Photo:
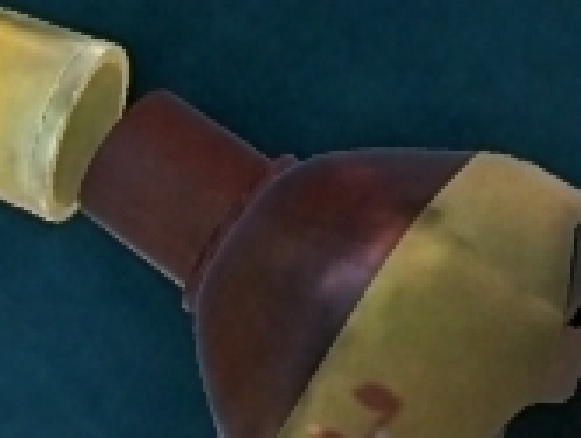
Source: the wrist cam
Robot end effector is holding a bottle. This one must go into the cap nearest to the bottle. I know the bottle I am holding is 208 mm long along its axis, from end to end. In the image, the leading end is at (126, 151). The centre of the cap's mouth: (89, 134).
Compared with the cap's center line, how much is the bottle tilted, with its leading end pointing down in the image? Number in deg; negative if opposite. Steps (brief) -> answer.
Leading end at (126, 151)
50 mm back along its center line: (377, 322)
If it were straight, that would be at (412, 254)
The difference has a component of 74.9 px down in the image
At about 6.36 px/mm, that's 74.9 / 6.36 = 11.8 mm
Its tail end leans asin(11.8 / 50) = 14° that way, so its leading end points up in the image
=> -14

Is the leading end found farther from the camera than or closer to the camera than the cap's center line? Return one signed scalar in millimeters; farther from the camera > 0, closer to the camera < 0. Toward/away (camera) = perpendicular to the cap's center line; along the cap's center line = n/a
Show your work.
Leading end at (126, 151), cap at (89, 134)
Gap along the axis ≈ 6.0 mm
Pushed straight in, it lands at (93, 140)
Its miss has a component of 5.9 px farther from the camera
Scale that way ≈ 1.72 px/mm
Offset = 5.9 / 1.72 = 3.4 mm
=> 3.4

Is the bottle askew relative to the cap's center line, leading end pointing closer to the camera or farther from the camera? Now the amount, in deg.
6° farther

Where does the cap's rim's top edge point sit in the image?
(116, 60)

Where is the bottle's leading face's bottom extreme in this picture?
(85, 214)

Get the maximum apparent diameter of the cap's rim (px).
157

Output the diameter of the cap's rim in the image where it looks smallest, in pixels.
46

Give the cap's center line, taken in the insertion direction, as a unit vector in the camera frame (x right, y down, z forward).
[-0.92, -0.31, 0.25]

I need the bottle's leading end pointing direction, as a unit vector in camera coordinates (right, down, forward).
[-0.78, -0.51, 0.36]

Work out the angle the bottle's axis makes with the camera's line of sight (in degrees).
70
